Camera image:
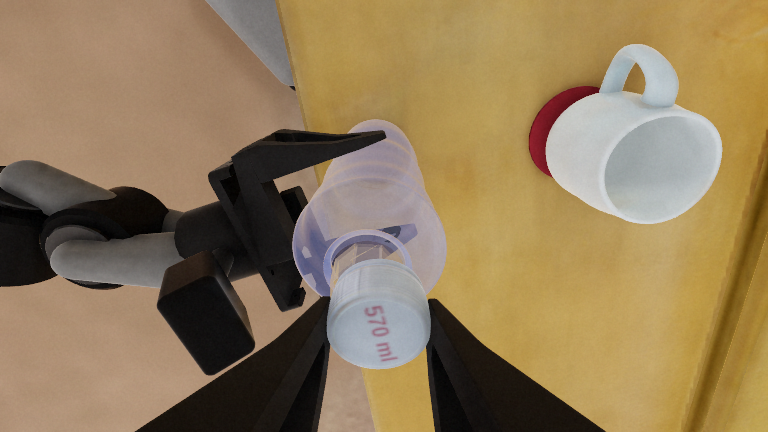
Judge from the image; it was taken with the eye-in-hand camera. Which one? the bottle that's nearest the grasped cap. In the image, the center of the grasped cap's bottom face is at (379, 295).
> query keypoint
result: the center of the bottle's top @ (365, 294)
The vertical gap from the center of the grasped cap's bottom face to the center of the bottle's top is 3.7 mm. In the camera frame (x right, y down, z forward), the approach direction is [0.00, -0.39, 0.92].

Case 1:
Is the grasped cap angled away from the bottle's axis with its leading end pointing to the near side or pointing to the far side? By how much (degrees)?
near side, 4°

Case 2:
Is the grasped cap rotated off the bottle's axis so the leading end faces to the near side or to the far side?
near side

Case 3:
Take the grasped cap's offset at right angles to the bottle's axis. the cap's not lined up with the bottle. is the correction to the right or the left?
to the left

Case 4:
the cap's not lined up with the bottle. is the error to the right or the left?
to the right

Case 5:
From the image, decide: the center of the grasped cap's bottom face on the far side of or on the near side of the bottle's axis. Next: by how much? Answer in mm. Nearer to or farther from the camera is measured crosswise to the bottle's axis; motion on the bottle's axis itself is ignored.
near side, 2.3 mm

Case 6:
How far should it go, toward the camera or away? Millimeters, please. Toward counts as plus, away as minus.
-2.3 mm

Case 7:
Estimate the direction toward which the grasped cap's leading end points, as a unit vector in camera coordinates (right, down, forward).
[-0.01, -0.45, 0.90]

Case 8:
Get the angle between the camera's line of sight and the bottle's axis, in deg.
36°

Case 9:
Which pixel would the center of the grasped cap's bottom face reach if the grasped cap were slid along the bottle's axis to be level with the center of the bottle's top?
(379, 289)

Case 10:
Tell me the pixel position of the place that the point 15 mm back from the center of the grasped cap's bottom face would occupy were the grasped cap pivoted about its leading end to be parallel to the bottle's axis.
(378, 324)

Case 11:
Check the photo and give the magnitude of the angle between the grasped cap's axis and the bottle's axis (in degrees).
4°
